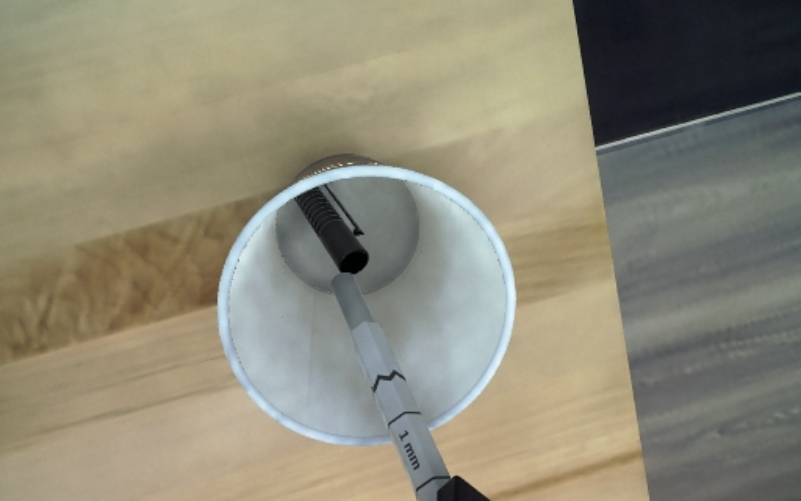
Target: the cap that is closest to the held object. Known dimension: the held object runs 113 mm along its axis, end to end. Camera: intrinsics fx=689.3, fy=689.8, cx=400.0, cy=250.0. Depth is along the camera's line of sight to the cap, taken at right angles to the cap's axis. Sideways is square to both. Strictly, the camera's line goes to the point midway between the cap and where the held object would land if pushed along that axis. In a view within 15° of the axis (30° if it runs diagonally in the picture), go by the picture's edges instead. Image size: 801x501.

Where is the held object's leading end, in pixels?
(342, 281)

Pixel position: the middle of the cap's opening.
(354, 262)

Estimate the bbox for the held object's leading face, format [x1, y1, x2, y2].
[330, 272, 354, 291]

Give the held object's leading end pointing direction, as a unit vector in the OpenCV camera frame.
[-0.34, -0.61, 0.72]

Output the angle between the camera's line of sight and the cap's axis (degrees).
49 degrees

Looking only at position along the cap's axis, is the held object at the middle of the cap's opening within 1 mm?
No

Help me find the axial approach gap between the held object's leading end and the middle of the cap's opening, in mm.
5.5 mm

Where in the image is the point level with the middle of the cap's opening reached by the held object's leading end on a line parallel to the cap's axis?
(336, 272)

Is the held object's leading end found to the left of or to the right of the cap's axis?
Left

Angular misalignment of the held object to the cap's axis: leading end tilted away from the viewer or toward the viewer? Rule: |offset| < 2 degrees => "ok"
Away
